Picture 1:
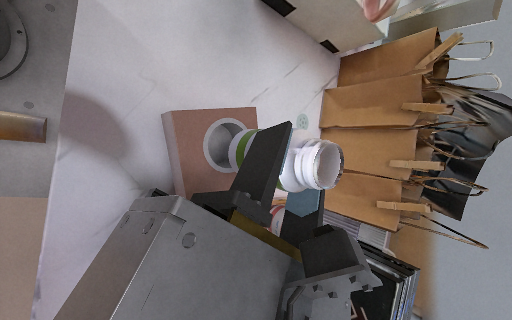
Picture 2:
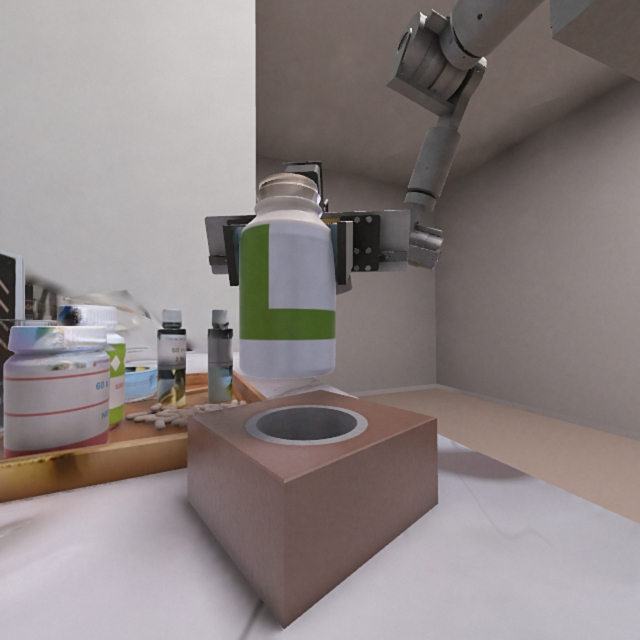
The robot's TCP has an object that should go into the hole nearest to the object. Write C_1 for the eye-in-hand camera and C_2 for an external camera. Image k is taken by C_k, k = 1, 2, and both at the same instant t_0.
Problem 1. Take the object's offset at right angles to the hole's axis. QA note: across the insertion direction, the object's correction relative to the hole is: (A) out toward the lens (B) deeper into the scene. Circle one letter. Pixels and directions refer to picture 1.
A
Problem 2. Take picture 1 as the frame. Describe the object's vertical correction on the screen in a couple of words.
Move it up
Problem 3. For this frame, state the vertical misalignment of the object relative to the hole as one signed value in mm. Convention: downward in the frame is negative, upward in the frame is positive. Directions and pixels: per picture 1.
-5 mm
